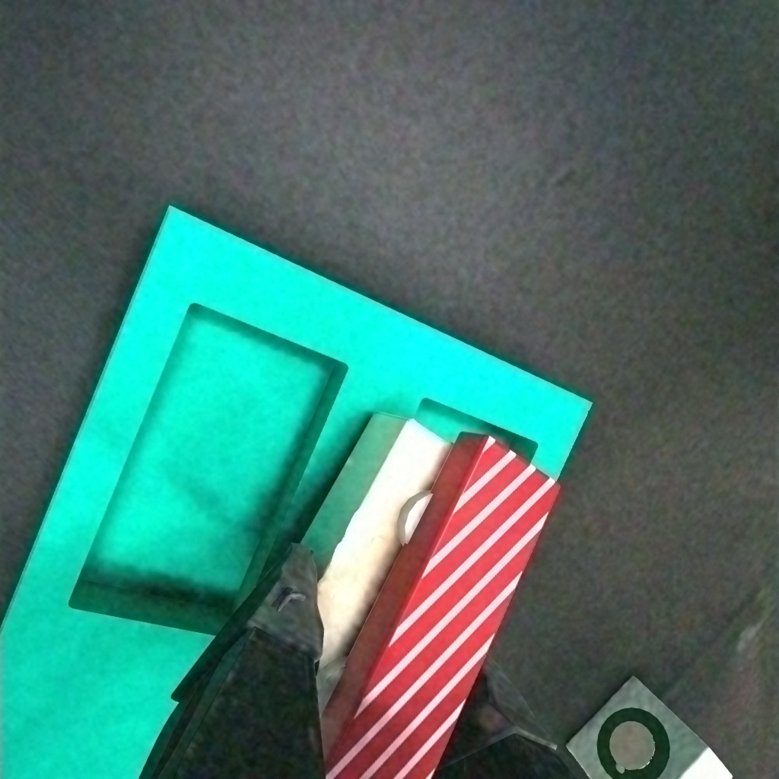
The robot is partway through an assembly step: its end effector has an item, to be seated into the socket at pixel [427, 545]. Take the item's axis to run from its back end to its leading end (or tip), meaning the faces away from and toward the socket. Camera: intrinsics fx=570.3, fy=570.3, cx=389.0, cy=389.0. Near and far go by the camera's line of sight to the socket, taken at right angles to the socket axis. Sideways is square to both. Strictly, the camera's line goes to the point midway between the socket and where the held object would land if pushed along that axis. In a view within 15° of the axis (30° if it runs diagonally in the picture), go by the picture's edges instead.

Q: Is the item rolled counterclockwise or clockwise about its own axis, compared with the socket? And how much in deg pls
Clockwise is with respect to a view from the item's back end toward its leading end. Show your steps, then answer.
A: Across its leading end, its midline runs from [281, 723] to [427, 445]
Matched to the socket, that would run from [308, 730] to [404, 434]
So it's rolled about 11° clockwise
Answer: 11° clockwise
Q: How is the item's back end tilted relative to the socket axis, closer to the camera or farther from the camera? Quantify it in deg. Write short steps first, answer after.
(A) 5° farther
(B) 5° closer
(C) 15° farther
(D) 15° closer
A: If it were straight, the item would be seen about 33° from end-on
It's seen about 28° from end-on
Its back end leans 33 - 28 = 5° closer to the camera, so its leading end points farther from the camera
Answer: B
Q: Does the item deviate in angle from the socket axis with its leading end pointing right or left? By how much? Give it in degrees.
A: 12° left
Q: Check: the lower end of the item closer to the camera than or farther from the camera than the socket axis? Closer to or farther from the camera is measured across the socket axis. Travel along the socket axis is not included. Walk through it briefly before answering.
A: Leading end at [358, 576], socket at [427, 545]
Gap along the axis ≈ 11.1 mm
Pushed straight in, it lands at [347, 554]
Its miss has a component of 40.6 px closer to the camera
Scale that way ≈ 3.3 px/mm
Offset = 40.6 / 3.3 = 12.3 mm
Answer: closer
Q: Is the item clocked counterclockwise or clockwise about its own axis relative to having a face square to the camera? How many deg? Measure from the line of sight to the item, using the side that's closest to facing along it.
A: 9° counterclockwise
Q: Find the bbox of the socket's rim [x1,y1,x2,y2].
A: [309, 395, 539, 678]
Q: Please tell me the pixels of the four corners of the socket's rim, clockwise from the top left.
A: [423, 395], [539, 443], [432, 678], [309, 654]
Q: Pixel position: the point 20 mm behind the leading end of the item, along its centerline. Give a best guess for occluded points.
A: [395, 605]
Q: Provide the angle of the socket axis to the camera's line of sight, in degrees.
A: 35
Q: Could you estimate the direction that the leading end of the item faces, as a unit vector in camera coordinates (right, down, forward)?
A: [-0.43, 0.00, 0.90]
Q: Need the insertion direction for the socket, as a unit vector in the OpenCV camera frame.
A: [-0.31, -0.20, 0.93]
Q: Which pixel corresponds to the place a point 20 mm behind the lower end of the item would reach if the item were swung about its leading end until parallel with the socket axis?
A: [384, 625]
